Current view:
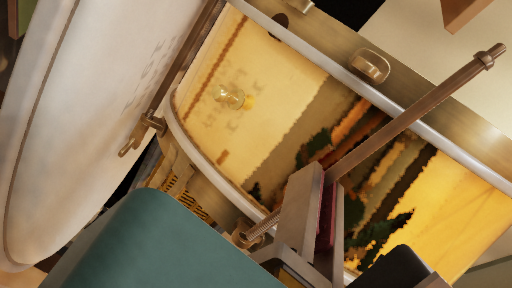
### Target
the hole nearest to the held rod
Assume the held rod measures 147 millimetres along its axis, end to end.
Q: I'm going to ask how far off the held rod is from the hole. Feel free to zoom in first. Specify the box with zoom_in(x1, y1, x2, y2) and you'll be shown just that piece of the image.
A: zoom_in(200, 180, 300, 280)
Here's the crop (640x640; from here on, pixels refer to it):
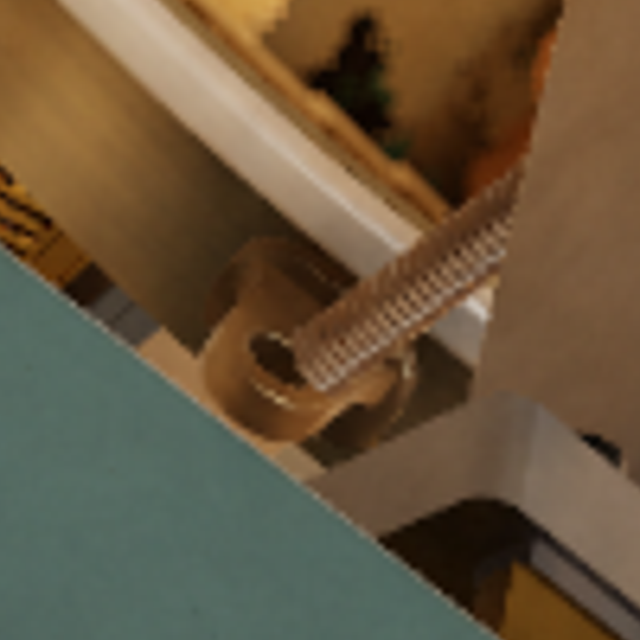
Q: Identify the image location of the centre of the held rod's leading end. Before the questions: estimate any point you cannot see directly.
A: (312, 367)
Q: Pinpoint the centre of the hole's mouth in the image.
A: (281, 358)
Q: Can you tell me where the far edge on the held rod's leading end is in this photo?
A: (323, 352)
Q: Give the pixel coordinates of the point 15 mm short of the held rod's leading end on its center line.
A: (441, 270)
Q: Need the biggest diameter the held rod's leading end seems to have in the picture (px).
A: 76 px
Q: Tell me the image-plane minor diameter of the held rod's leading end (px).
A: 37 px
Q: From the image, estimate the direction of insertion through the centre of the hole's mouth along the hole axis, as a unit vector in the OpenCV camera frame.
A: [-0.54, 0.80, 0.26]
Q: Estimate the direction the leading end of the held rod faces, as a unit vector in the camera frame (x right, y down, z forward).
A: [-0.72, 0.62, 0.33]
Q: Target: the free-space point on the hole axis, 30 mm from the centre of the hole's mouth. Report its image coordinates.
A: (466, 102)
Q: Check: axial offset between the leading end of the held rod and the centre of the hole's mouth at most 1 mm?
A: No
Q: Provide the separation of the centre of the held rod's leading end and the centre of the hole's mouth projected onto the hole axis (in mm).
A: 6.2 mm
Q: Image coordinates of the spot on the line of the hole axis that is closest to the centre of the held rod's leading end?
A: (318, 307)
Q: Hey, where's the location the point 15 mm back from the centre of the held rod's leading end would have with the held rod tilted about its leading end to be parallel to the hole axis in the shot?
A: (408, 234)
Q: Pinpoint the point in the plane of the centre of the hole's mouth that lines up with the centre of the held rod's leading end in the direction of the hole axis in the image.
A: (273, 420)
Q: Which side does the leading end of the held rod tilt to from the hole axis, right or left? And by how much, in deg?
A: Left, 15°
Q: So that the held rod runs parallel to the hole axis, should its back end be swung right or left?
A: Left
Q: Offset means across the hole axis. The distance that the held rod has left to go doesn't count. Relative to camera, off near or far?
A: Near
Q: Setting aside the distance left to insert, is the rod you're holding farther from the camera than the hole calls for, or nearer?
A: Nearer
